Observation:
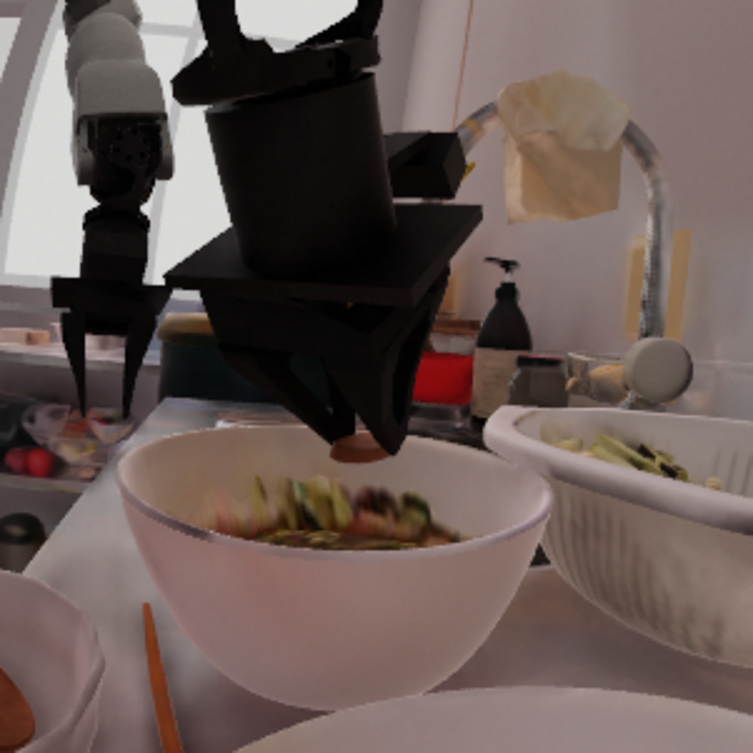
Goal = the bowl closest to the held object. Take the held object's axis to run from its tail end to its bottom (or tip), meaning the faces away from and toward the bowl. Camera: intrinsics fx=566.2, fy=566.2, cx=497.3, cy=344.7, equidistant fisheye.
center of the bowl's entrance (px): (334, 469)
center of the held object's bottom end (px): (366, 452)
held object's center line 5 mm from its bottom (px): (367, 441)
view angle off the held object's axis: 78°
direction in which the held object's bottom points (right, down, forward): [-0.09, 1.00, 0.00]
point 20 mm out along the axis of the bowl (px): (337, 421)
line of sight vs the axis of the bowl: 75°
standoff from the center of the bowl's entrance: 3.1 mm
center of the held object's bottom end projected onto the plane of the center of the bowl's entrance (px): (366, 459)
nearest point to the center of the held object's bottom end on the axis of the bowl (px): (335, 461)
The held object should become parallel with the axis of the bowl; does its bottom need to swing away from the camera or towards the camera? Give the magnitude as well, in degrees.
away, 1°
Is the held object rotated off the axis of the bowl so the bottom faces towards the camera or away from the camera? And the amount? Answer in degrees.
towards, 1°
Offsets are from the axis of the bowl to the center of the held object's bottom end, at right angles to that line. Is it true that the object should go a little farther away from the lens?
No
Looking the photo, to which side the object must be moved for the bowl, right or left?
Left
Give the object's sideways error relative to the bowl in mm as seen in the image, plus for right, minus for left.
+13.4 mm
